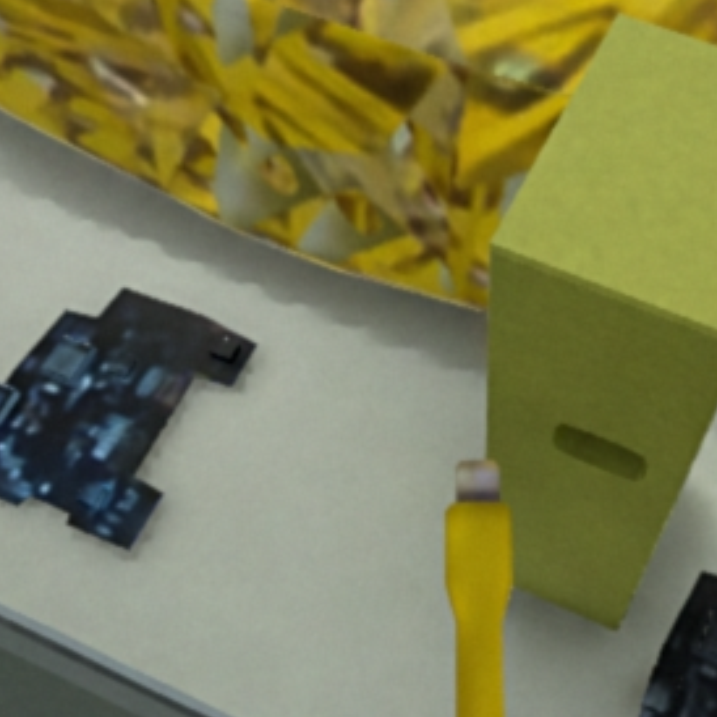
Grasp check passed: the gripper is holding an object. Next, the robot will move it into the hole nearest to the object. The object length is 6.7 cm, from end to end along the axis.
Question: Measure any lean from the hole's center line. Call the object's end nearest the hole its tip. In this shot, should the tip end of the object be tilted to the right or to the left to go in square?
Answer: It should be tilted to the right.
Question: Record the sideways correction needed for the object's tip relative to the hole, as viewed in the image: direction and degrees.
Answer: Right, 25°
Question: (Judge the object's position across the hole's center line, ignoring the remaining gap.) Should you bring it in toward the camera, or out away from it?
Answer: Out away from it
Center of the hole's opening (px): (599, 453)
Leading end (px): (477, 462)
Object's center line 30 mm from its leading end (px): (479, 666)
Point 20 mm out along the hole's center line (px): (547, 567)
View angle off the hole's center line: 65°
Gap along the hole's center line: 11 mm
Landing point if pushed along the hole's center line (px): (508, 402)
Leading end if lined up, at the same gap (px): (571, 514)
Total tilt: 25°
